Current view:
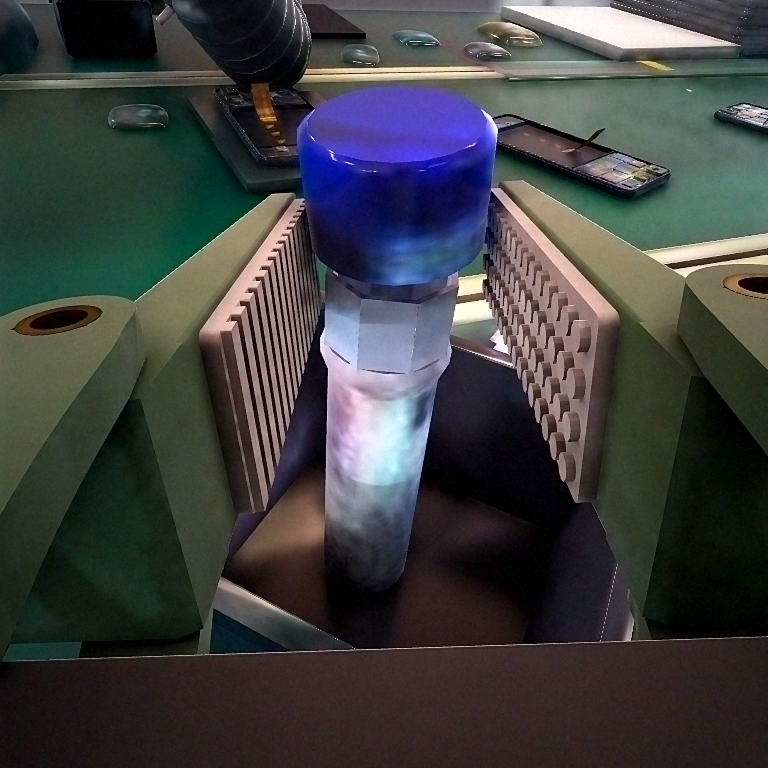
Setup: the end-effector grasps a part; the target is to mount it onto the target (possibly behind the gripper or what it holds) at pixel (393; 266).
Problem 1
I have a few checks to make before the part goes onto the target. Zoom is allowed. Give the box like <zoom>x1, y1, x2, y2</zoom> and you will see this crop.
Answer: <zoom>230, 50, 540, 360</zoom>
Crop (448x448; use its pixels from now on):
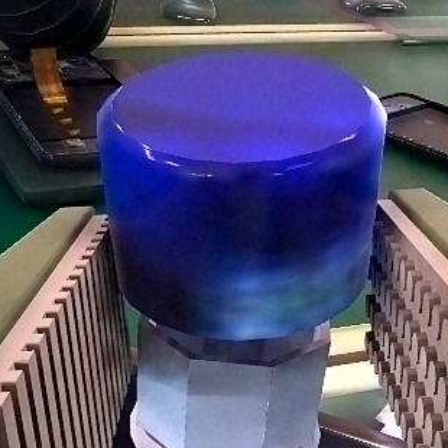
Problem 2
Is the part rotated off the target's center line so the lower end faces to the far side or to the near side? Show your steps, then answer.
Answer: Lower end at (241,262)
20 mm back along its center line: (240,115)
If it were straight, that would be at (256,109)
The difference has a component of 5.9 px to the near side
At about 2.73 px/mm, that's 5.9 / 2.73 = 2.2 mm
Its tail end leans asin(2.2 / 20) = 6° that way, so its lower end points to the far side
Answer: far side
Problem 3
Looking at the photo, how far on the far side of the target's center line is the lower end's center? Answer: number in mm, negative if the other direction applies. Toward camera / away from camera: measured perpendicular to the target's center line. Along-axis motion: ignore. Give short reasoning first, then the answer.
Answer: Lower end at (241,262), target at (236,312)
Gap along the axis ≈ 8.9 mm
Pushed straight on, it lands at (235,320)
Its miss has a component of 7.9 px to the near side
Scale that way ≈ 3.53 px/mm
Offset = 7.9 / 3.53 = 2.2 mm
Answer: -2.2
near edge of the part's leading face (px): (235,340)
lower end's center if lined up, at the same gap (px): (242,255)
